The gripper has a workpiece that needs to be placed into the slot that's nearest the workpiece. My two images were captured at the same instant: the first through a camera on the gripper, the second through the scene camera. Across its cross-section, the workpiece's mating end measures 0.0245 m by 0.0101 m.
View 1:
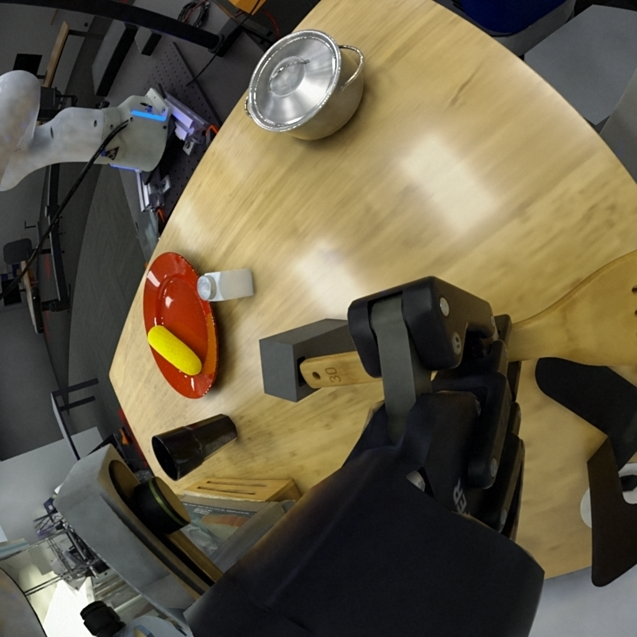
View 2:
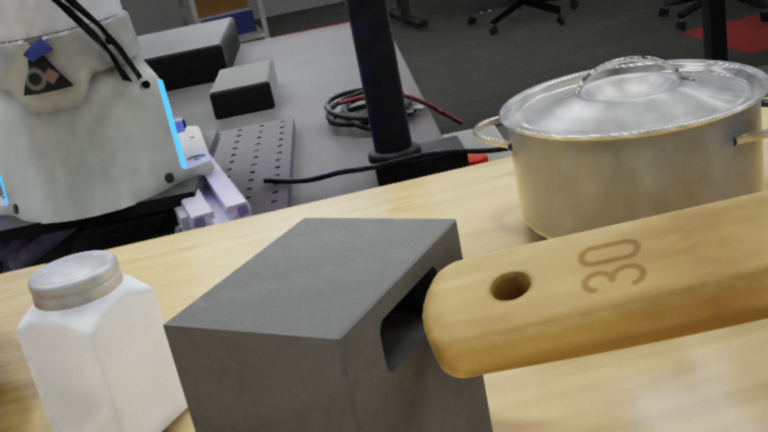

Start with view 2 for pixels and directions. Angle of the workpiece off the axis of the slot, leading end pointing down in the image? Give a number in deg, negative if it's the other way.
14

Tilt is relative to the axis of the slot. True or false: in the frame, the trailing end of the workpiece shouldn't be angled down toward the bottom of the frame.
False

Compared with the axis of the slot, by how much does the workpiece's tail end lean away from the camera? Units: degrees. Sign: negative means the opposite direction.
12

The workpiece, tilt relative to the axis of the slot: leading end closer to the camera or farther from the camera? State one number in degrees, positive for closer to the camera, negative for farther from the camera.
12

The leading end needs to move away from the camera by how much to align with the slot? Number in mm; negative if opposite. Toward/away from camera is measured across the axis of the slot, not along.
1.5

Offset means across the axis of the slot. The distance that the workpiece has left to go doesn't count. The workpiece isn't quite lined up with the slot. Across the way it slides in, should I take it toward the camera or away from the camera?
away

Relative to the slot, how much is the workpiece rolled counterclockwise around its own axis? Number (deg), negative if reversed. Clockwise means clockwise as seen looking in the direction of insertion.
15

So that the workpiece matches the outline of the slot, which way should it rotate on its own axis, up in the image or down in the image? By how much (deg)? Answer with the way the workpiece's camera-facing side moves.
Up, 15°

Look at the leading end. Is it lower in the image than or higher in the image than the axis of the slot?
Lower

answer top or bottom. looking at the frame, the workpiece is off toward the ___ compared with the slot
bottom
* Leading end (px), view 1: (305, 374)
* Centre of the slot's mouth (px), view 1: (301, 371)
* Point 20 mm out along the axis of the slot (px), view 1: (321, 375)
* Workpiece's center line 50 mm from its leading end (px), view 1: (351, 368)
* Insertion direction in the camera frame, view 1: [-0.81, -0.07, 0.58]
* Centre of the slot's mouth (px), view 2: (413, 317)
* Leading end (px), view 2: (427, 324)
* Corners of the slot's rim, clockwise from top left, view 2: (435, 263), (444, 311), (389, 377), (377, 324)
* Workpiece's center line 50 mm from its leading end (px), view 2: (702, 270)
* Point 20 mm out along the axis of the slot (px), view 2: (512, 324)
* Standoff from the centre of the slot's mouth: 3.8 mm
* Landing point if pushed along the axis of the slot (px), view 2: (409, 322)
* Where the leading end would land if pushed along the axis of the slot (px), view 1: (302, 373)

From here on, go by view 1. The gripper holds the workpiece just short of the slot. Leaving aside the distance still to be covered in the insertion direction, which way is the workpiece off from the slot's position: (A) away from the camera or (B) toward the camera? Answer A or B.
A

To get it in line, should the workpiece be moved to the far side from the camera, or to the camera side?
To the camera side, 0.9 mm.
